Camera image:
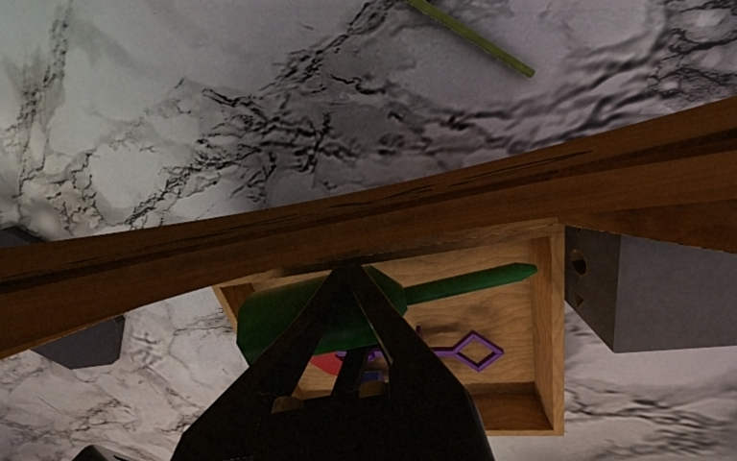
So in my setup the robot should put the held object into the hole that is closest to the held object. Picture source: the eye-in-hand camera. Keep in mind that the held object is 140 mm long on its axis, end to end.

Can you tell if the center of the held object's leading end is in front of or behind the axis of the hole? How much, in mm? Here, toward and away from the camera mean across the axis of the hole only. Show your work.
Leading end at x=535, y=268, hole at x=578, y=262
Gap along the axis ≈ 19.5 mm
Pushed straight in, it lands at x=583, y=261
Its miss has a component of 5.7 px toward the viewer
Scale that way ≈ 1.19 px/mm
Offset = 5.7 / 1.19 = 4.8 mm
Final answer: In front, 4.8 mm

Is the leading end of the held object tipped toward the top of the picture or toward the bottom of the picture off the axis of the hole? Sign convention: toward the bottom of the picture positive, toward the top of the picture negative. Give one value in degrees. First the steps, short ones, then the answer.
Leading end at x=535, y=268
50 mm back along its center line: x=429, y=291
If it were straight, that would be at x=427, y=283
The difference has a component of 8.4 px toward the bottom of the picture
At about 2.08 px/mm, that's 8.4 / 2.08 = 4.0 mm
Its rear end leans asin(4.0 / 50) = 5° that way, so its leading end points toward the top of the picture
Final answer: -5

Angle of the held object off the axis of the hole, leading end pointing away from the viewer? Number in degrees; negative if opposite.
6
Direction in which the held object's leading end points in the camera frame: [0.96, -0.24, -0.11]
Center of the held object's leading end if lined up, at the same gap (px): x=532, y=268
